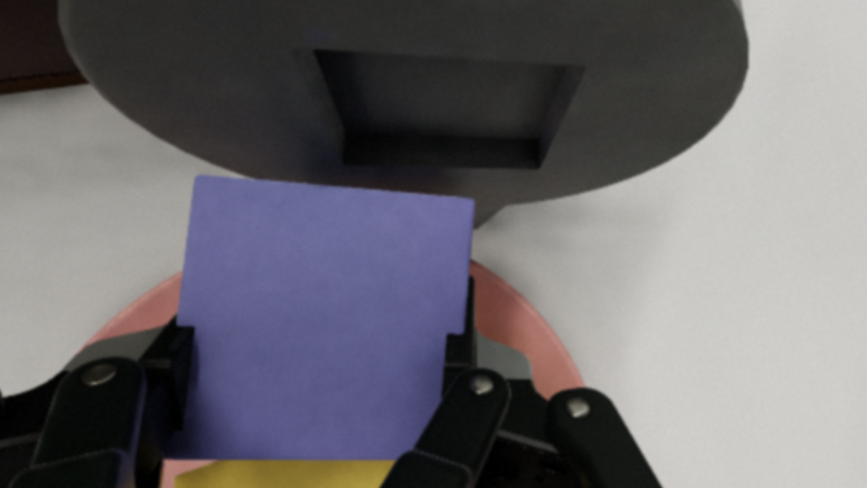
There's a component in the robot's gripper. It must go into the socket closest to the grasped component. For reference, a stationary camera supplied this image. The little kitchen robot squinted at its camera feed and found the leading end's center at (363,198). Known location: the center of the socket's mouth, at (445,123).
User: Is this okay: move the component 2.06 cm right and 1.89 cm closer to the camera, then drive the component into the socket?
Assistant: Not yet. Tilt the component's back end 4 deg right and 14 deg closer to the camera, pivoting on its leading end. Then make that move, and slide it straight in.
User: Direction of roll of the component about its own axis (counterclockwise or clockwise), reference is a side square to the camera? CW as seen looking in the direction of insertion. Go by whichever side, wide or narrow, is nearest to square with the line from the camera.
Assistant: counterclockwise
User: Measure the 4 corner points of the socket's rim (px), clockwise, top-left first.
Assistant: (288,47), (587,65), (539,169), (343,165)
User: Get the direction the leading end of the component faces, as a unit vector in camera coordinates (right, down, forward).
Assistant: [0.07, -0.99, 0.08]
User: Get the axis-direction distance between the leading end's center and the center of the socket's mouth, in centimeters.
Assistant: 1.51 cm
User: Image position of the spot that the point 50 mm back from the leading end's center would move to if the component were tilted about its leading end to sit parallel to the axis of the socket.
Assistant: (353,390)
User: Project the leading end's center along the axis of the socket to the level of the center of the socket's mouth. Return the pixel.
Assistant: (365,148)
